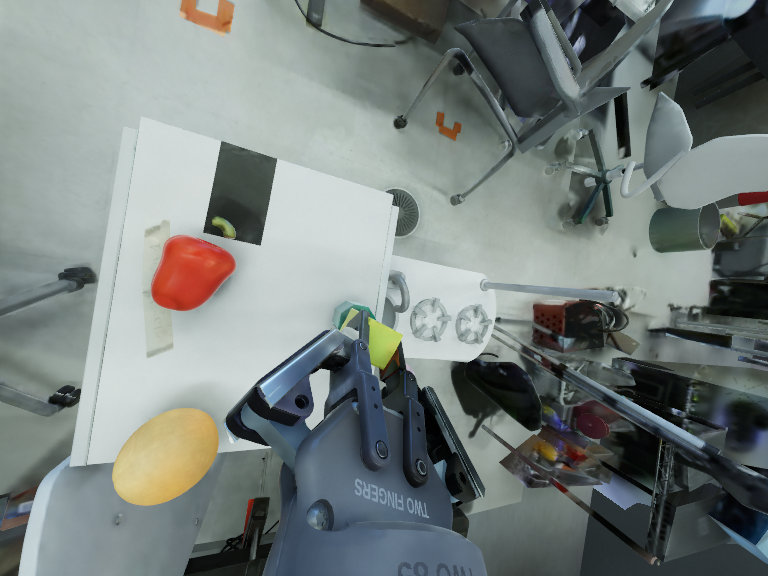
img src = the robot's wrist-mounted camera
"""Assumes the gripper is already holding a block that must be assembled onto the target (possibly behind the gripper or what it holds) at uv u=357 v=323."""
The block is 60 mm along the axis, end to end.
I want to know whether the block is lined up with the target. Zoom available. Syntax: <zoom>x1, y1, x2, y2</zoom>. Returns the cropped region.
<zoom>320, 260, 420, 360</zoom>
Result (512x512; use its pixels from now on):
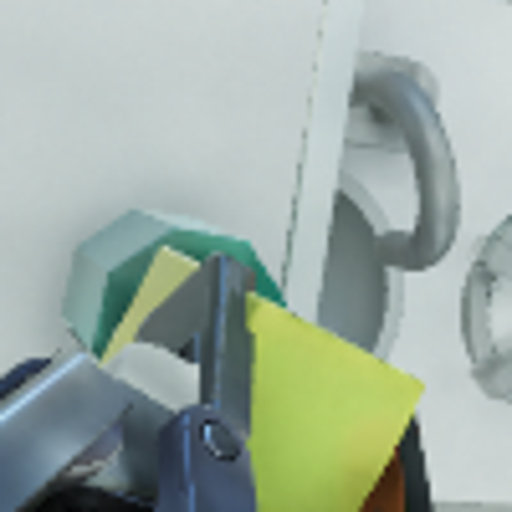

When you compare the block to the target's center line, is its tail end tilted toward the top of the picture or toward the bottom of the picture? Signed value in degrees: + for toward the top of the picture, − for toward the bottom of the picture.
0

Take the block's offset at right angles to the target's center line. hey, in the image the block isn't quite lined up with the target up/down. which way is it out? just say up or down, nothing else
down

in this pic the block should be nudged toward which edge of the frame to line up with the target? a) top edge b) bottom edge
a

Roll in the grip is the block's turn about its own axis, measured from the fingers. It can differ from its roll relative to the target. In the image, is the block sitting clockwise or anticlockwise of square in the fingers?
anticlockwise

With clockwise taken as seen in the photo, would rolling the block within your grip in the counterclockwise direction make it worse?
Yes

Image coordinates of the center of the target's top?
[193, 326]

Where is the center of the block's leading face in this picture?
[191, 350]

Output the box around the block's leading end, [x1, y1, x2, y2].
[83, 244, 293, 453]

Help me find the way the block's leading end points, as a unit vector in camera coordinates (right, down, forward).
[-0.36, -0.05, 0.93]

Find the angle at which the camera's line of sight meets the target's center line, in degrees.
19°

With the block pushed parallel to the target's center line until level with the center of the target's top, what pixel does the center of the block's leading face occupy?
[179, 340]

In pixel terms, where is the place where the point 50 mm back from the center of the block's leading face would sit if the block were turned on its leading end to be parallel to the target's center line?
[277, 420]
